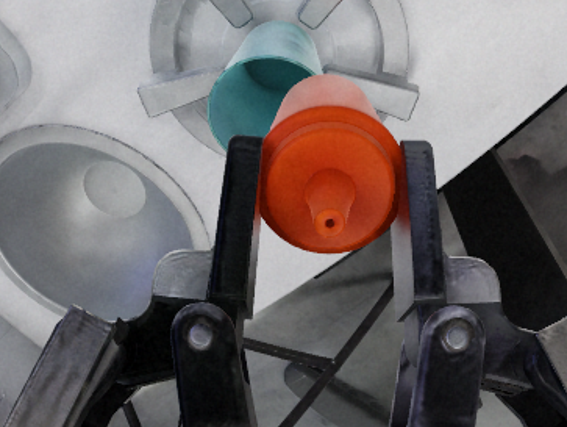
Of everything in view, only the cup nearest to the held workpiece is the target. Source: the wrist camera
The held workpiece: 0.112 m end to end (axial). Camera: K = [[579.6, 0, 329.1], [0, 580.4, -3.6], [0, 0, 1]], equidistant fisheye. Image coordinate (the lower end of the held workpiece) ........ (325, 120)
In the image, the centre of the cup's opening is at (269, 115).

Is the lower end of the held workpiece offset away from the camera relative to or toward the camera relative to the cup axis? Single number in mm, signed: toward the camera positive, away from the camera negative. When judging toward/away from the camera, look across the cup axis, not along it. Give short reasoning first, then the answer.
Leading end at (325, 120), cup at (269, 115)
Gap along the axis ≈ 7.6 mm
Pushed straight in, it lands at (325, 112)
Its miss has a component of 6.5 px toward the camera
Scale that way ≈ 2.36 px/mm
Offset = 6.5 / 2.36 = 2.8 mm
So: 2.8
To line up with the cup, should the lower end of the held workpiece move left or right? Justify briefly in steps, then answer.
Leading end at (325, 120), cup at (269, 115)
Gap along the axis ≈ 7.6 mm
Pushed straight in, it lands at (325, 112)
Its miss has a component of 55.3 px right
Scale that way ≈ 2.63 px/mm
Offset = 55.3 / 2.63 = 21.0 mm
So: left
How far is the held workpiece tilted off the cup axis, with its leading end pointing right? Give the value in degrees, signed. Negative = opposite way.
2
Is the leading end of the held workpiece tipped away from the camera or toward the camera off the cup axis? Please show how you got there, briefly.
Leading end at (325, 120)
50 mm back along its center line: (327, 149)
If it were straight, that would be at (329, 195)
The difference has a component of 42.1 px toward the camera
At about 2.96 px/mm, that's 42.1 / 2.96 = 14.2 mm
Its rear end leans asin(14.2 / 50) = 16° that way, so its leading end points away from the camera
So: away
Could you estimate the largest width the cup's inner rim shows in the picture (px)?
121 px
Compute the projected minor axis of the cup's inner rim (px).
108 px
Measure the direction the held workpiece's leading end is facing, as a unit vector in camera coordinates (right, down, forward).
[-0.02, 0.05, 1.00]
